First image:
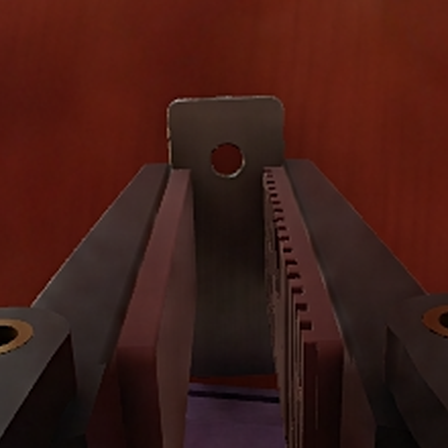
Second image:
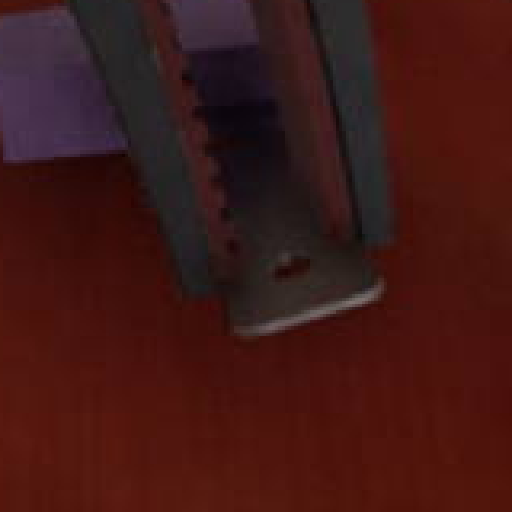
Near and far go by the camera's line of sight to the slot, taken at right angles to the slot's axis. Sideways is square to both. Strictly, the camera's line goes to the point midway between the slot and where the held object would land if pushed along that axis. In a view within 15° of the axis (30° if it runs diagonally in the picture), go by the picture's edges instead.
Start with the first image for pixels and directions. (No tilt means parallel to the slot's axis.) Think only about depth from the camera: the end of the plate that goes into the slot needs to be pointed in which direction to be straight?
Toward the camera
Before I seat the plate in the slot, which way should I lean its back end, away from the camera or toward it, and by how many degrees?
Away from the camera, by 4 degrees.
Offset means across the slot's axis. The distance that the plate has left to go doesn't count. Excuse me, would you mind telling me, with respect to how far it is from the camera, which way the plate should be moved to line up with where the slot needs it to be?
Nearer the camera
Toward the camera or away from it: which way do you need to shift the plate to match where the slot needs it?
Toward
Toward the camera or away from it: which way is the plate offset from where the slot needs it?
Away
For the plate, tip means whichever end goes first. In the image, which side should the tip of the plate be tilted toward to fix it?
Left
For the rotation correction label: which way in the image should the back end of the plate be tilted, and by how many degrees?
Right, 3°
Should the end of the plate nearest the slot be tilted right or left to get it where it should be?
left
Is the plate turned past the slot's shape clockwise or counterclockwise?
counterclockwise
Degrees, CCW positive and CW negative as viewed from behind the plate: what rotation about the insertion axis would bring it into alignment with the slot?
-12°
